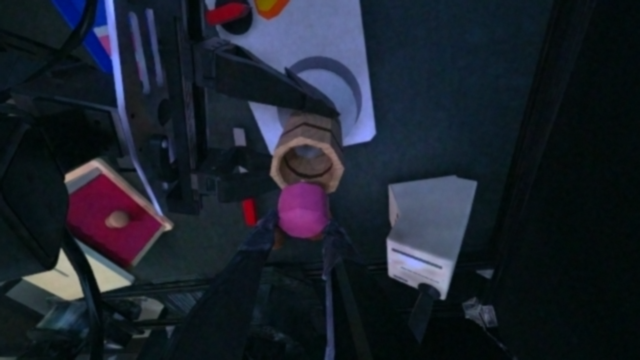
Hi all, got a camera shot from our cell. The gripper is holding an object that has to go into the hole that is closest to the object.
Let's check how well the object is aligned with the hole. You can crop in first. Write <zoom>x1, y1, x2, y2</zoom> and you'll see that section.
<zoom>240, 100, 390, 250</zoom>
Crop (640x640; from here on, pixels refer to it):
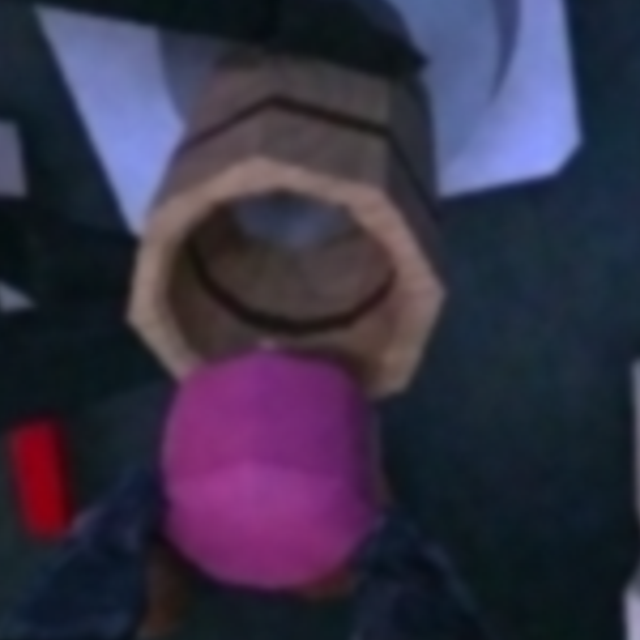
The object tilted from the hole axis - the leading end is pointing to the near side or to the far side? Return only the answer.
Near side
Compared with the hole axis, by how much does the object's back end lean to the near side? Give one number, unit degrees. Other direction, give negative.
-15
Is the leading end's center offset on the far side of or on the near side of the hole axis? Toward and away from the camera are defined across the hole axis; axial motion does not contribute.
Far side
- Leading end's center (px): [274, 391]
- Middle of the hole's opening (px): [284, 305]
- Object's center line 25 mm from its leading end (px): [263, 555]
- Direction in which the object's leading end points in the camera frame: [0.01, -0.78, 0.63]
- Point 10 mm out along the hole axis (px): [276, 346]
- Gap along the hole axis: 7.2 mm
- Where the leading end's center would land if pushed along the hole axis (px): [280, 360]
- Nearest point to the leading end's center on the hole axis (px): [279, 334]
